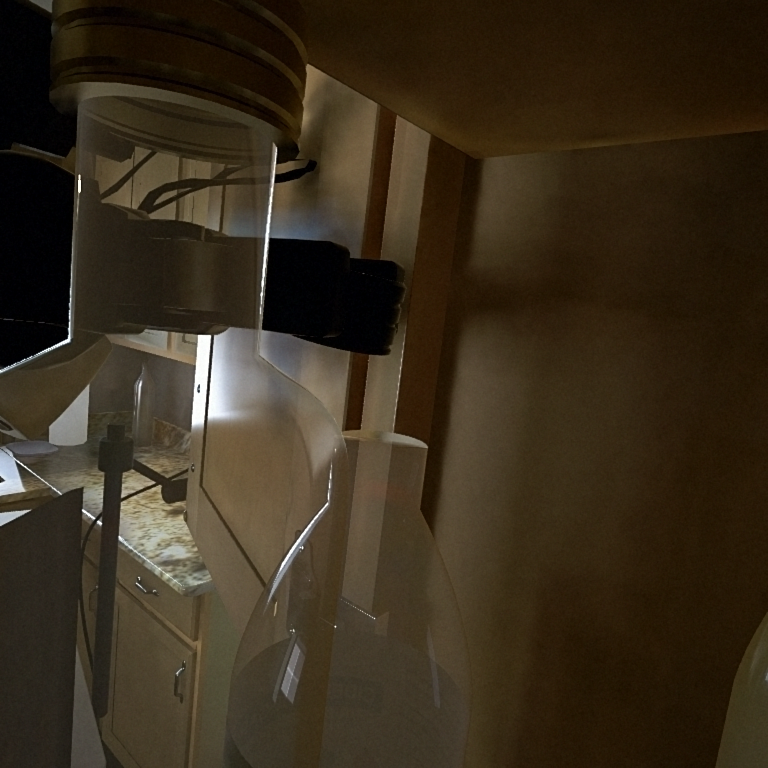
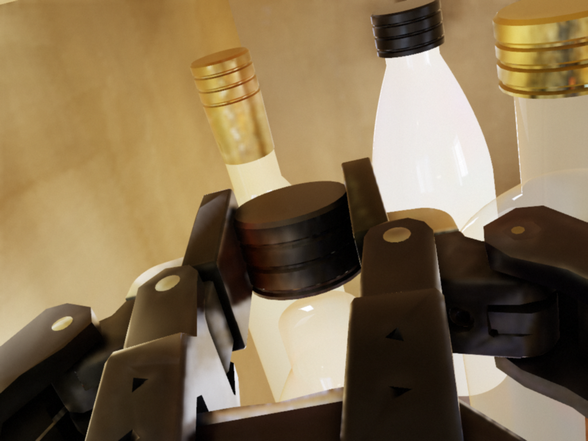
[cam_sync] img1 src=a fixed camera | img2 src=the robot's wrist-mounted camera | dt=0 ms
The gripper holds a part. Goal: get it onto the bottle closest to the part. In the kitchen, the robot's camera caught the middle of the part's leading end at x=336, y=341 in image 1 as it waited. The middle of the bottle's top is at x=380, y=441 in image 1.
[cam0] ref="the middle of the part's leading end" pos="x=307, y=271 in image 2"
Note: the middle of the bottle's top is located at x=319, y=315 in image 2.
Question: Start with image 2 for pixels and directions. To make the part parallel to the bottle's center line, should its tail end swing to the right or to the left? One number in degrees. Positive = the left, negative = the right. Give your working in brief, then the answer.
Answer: Lower end at x=307, y=271
10 mm back along its center line: x=298, y=234
If it were straight, that would be at x=297, y=237
The difference has a component of 1.1 px to the right
At about 4.13 px/mm, that's 1.1 / 4.13 = 0.3 mm
Its tail end leans asin(0.3 / 10) = 2° that way, so its lower end points to the left
=> +2

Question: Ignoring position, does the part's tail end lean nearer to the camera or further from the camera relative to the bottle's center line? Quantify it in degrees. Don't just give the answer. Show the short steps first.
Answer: Lower end at x=307, y=271
10 mm back along its center line: x=298, y=234
If it were straight, that would be at x=297, y=237
The difference has a component of 2.6 px further from the camera
At about 1.89 px/mm, that's 2.6 / 1.89 = 1.4 mm
Its tail end leans asin(1.4 / 10) = 8° that way, so its lower end points nearer to the camera
=> Further, 8°

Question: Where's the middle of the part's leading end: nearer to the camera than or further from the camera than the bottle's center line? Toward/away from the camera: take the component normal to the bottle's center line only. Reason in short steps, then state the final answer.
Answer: Image 2: lower end at x=307, y=271, bottle at x=319, y=315
Image 1: lower end at x=336, y=341, bottle at x=380, y=441
Let g be the gap along the axis, d the offset away from image 2's camera, and s the offset to the right in image 2
s ≈ 0.2 mm
In image 2 it looks 11.2 mm out along the axis: 0.81 g + 0.58 d = 11.2
In image 1 it looks -14.9 mm across the axis (right is positive): 0.97 d - 0.26 s = -14.9
Solving: g = 24.8 mm, d = -15.3 mm
=> Nearer
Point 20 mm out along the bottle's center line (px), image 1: x=389, y=366
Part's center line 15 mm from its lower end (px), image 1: x=348, y=285
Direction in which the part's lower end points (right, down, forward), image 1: [-0.24, 0.95, 0.19]
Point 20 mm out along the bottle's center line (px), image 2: x=303, y=258
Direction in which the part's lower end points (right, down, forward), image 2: [0.24, 0.92, 0.30]
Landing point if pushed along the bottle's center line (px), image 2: x=329, y=348
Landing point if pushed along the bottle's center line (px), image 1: x=326, y=431
